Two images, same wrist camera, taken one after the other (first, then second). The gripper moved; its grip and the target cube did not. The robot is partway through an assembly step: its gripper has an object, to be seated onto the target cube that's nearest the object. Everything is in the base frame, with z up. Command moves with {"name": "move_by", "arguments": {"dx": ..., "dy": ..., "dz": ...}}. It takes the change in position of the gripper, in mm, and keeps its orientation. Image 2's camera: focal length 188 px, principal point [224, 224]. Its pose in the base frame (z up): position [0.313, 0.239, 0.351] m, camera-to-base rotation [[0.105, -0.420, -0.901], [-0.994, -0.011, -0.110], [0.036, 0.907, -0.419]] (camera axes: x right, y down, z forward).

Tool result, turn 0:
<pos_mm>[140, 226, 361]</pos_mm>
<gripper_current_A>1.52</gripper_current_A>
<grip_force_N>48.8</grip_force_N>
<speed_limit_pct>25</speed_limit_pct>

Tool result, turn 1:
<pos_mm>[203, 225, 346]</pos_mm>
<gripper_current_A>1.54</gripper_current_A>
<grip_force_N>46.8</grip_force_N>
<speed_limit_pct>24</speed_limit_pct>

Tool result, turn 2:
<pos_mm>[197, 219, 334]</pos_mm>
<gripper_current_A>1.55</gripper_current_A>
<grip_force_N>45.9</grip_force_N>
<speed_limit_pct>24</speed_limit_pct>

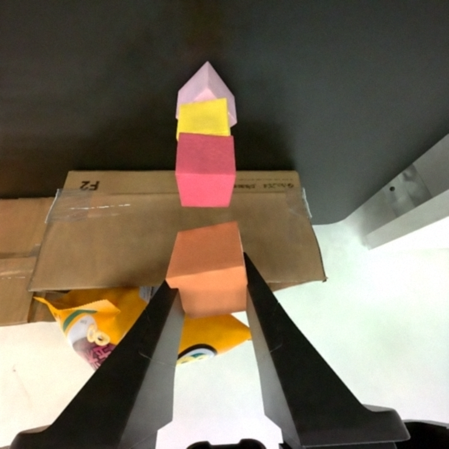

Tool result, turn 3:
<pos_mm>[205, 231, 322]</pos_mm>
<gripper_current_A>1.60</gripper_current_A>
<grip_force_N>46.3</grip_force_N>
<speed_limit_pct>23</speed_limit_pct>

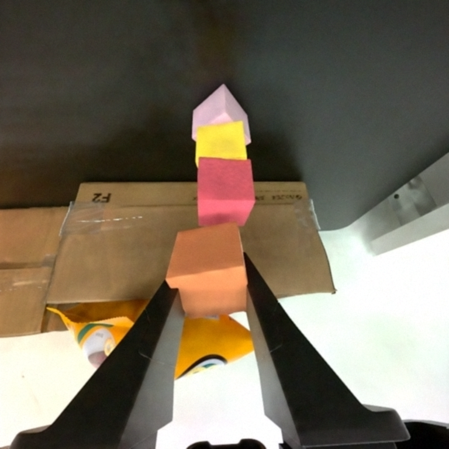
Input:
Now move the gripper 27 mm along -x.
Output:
{"name": "move_by", "arguments": {"dx": -27, "dy": 0, "dz": 0}}
